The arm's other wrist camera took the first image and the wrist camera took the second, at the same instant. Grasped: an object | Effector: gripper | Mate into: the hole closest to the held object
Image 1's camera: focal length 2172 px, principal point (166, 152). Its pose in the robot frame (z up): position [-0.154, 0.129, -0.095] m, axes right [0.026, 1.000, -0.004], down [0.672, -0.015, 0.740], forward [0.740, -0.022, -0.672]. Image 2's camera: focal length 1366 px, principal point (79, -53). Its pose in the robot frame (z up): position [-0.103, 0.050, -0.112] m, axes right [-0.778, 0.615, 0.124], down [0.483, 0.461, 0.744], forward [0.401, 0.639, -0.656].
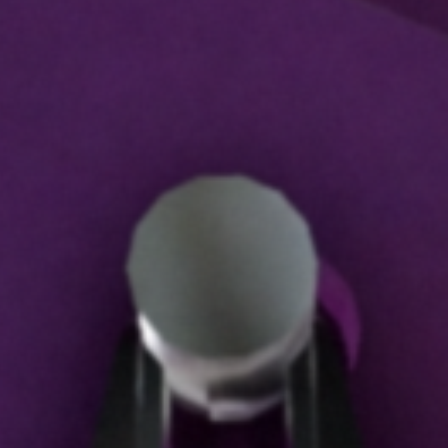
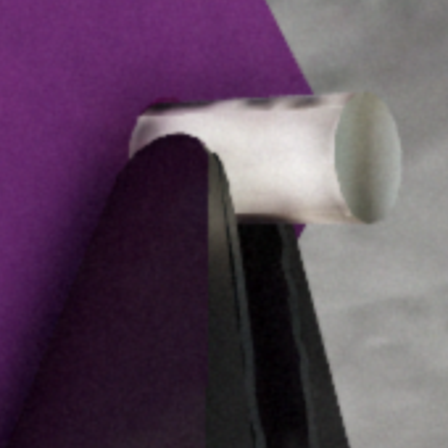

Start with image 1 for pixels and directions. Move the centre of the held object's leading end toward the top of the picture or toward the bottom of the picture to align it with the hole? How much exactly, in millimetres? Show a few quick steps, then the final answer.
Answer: Leading end at (228, 339), hole at (268, 328)
Gap along the axis ≈ 1.6 mm
Pushed straight in, it lands at (228, 344)
Its miss has a component of 15.3 px toward the bottom of the picture
Scale that way ≈ 17.58 px/mm
Offset = 15.3 / 17.58 = 0.9 mm
Final answer: up, 0.9 mm

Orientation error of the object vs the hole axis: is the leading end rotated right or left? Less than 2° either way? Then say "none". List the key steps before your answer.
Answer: Leading end at (228, 339)
10 mm back along its center line: (224, 300)
If it were straight, that would be at (228, 301)
The difference has a component of 3.7 px left
At about 19.66 px/mm, that's 3.7 / 19.66 = 0.2 mm
Its tail end leans asin(0.2 / 10) = 1° that way, so its leading end points right
Final answer: none
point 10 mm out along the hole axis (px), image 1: (272, 291)
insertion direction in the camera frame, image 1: [0.03, 0.27, 0.96]
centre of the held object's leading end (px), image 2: (166, 160)
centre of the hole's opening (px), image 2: (169, 161)
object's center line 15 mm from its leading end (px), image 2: (335, 158)
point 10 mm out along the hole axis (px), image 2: (276, 161)
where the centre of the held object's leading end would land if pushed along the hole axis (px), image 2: (150, 160)

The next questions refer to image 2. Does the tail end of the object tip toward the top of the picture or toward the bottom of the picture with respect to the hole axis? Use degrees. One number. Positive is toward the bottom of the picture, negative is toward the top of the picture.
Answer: -1
